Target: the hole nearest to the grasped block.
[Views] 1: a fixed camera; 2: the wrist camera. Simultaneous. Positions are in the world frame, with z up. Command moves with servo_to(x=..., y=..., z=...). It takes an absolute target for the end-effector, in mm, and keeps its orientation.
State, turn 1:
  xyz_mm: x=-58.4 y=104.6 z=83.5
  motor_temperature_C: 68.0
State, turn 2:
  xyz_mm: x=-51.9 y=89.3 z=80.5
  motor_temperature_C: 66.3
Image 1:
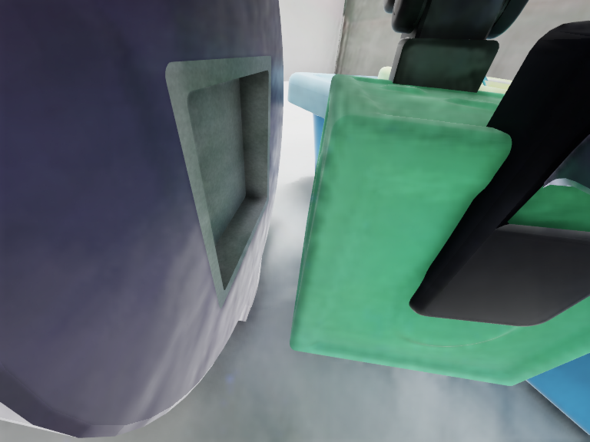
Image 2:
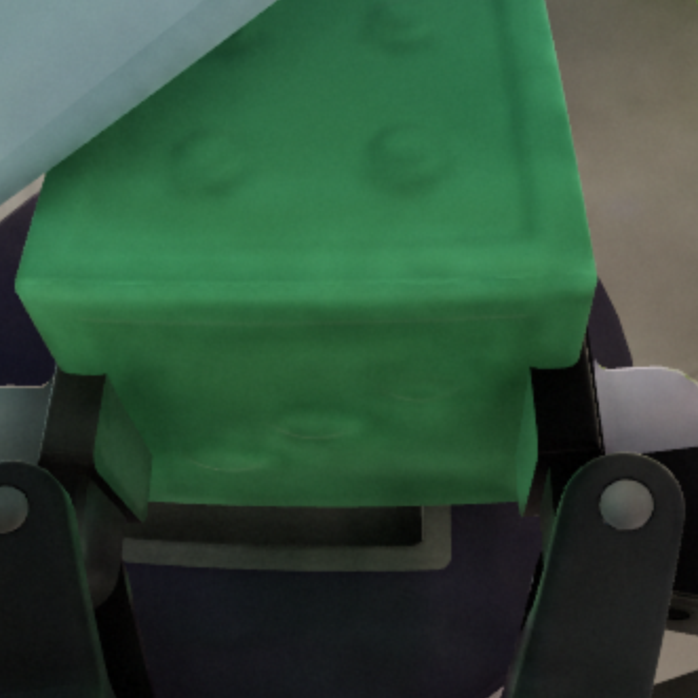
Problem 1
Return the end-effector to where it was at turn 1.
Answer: servo_to(x=-58.4, y=104.6, z=83.5)
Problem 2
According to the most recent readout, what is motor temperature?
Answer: 66.3 C
